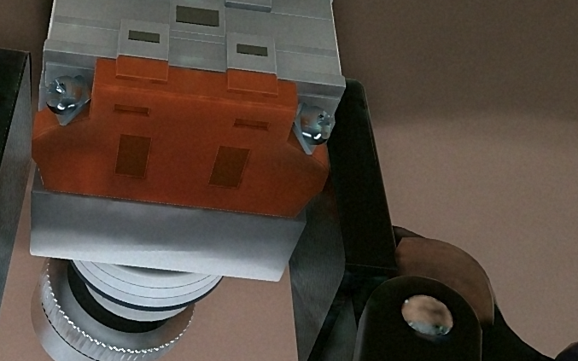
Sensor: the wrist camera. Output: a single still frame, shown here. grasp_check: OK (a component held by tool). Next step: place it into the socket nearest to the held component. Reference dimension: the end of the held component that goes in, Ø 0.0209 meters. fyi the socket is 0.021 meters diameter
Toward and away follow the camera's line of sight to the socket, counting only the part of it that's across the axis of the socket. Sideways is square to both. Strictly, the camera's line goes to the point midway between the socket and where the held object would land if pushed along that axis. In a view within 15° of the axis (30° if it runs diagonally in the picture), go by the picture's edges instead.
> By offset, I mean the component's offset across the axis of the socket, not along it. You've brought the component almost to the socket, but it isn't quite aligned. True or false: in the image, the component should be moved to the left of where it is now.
True
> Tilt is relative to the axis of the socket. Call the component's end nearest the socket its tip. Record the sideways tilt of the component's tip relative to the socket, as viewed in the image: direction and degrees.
Right, 12.2°
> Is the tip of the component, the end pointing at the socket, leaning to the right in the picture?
Yes
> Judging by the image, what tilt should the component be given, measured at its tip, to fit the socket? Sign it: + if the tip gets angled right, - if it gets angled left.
-12.2°
